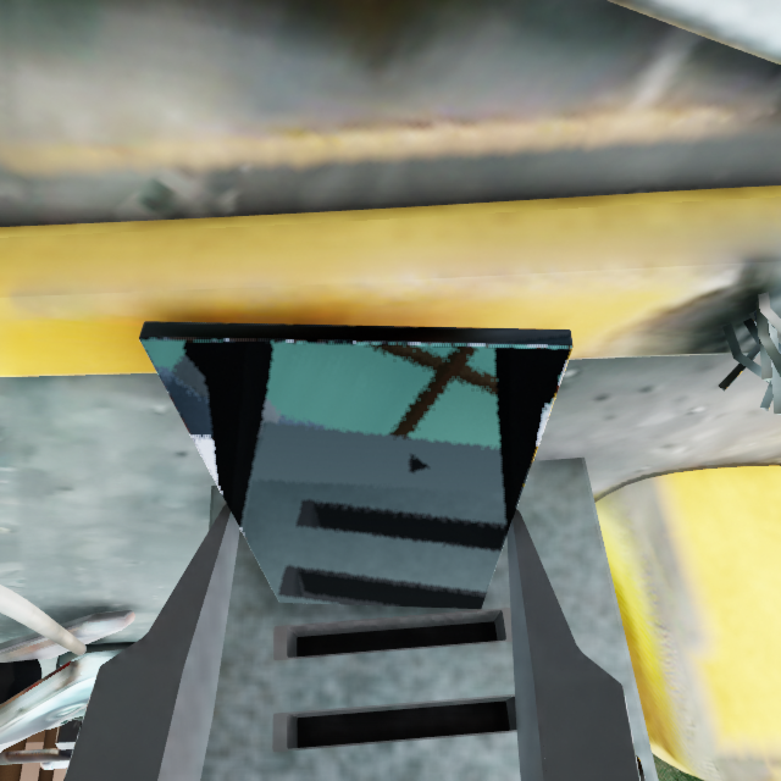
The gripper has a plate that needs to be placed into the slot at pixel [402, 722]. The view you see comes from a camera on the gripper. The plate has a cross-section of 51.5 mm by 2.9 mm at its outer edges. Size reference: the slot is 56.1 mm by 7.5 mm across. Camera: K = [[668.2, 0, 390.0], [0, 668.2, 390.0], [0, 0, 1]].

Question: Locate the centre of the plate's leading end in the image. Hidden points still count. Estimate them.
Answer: [379, 600]
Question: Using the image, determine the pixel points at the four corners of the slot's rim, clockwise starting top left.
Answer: [287, 714], [514, 695], [519, 729], [286, 749]
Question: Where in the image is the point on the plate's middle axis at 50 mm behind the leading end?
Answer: [372, 524]
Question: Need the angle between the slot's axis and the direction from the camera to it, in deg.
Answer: 2 degrees
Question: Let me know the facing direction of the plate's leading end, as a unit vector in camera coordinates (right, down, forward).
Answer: [0.01, 0.55, 0.83]
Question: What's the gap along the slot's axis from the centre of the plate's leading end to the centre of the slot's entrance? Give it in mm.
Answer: Unclear from nearly end-on: roughly 0 to 13 mm. A look from the side would settle it.
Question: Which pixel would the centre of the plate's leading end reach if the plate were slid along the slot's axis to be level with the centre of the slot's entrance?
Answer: [380, 605]
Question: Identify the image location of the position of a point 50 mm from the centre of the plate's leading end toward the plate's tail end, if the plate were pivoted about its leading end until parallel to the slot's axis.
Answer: [370, 547]
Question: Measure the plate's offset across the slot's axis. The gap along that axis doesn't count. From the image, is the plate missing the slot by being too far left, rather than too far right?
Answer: Yes
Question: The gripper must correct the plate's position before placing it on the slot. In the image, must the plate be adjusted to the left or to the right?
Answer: To the right
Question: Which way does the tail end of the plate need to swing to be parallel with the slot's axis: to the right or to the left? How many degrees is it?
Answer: 0 degrees
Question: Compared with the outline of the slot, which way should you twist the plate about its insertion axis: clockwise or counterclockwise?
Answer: Twist it counterclockwise.
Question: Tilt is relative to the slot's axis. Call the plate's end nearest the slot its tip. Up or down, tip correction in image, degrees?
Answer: Up 5°
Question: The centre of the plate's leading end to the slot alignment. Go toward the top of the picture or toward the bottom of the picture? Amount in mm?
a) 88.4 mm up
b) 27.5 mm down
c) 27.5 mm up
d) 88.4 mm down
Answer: b
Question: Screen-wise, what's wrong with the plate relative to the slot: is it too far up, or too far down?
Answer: It's too far up on the screen.
